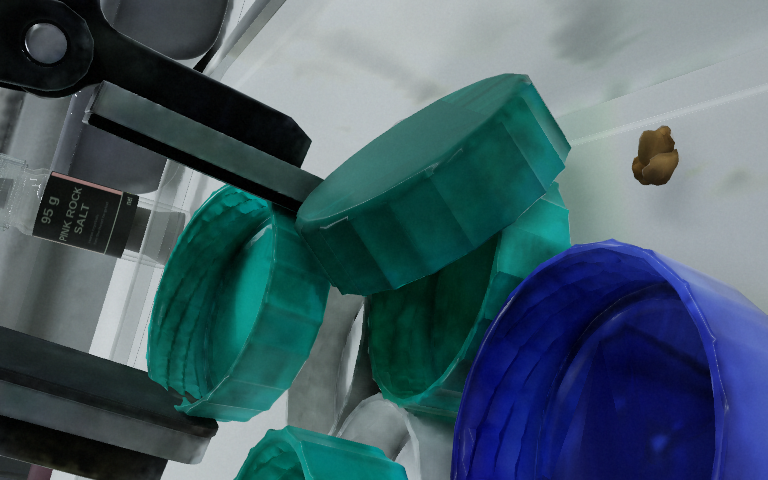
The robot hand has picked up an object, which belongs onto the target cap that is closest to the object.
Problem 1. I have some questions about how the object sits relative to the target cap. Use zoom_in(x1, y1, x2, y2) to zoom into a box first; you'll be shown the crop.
zoom_in(50, 10, 520, 480)
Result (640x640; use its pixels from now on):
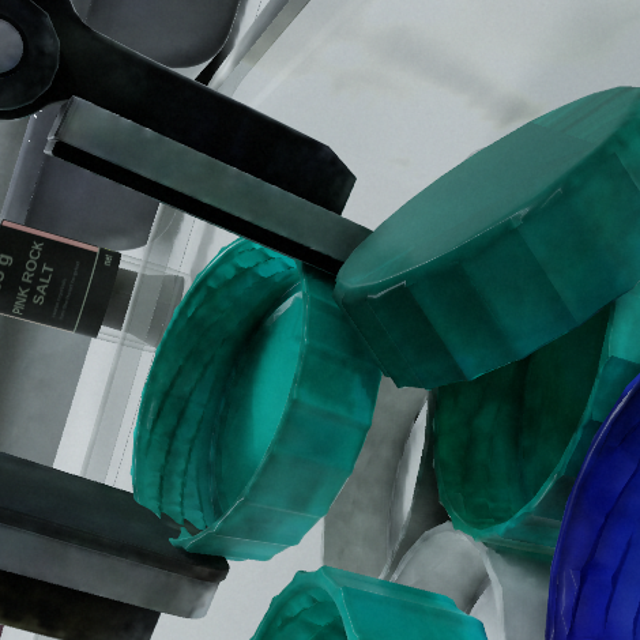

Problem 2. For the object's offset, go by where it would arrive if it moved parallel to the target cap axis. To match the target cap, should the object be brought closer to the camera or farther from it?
Farther

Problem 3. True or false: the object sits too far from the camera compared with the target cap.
False

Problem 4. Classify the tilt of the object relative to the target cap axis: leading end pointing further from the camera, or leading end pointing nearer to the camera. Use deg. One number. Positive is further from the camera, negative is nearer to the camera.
16

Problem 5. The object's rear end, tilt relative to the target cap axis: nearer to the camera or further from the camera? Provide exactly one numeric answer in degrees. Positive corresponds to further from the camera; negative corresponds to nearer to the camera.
-16

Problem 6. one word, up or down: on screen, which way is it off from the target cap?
up

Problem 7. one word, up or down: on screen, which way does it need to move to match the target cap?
down

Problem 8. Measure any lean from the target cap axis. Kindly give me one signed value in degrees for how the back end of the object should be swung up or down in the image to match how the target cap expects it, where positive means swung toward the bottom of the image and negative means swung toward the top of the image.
+3°

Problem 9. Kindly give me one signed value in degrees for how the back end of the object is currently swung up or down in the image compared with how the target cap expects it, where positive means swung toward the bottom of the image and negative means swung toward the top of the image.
-3°
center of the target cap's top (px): (369, 466)
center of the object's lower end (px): (292, 409)
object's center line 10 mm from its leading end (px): (225, 386)
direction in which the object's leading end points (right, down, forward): [0.74, 0.33, 0.58]
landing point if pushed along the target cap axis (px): (398, 435)
